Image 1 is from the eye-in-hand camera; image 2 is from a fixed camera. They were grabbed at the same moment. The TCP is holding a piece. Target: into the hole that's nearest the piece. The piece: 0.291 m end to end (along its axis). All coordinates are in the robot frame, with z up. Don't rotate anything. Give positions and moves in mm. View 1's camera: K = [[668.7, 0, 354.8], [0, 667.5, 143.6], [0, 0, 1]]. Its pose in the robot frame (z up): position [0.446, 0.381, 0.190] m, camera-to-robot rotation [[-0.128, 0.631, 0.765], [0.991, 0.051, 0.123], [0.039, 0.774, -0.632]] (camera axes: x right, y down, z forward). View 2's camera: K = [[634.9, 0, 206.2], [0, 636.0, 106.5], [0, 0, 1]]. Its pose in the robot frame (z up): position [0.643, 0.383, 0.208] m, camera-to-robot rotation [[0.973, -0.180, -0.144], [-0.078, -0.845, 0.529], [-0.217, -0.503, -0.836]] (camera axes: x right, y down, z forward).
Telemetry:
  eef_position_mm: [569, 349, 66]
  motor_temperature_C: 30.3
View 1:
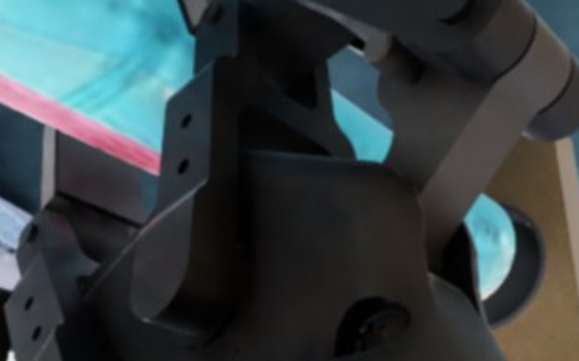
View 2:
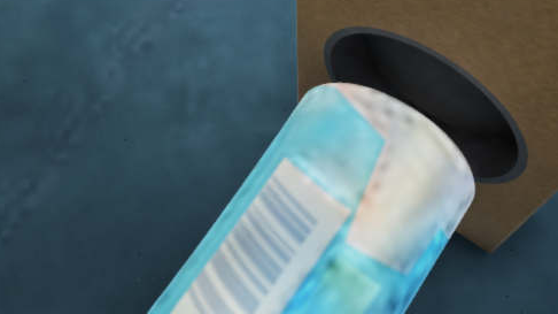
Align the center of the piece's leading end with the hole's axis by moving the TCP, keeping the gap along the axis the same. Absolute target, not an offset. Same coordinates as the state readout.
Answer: [569, 349, 66]

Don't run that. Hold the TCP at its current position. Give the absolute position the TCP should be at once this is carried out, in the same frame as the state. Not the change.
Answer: [569, 349, 66]
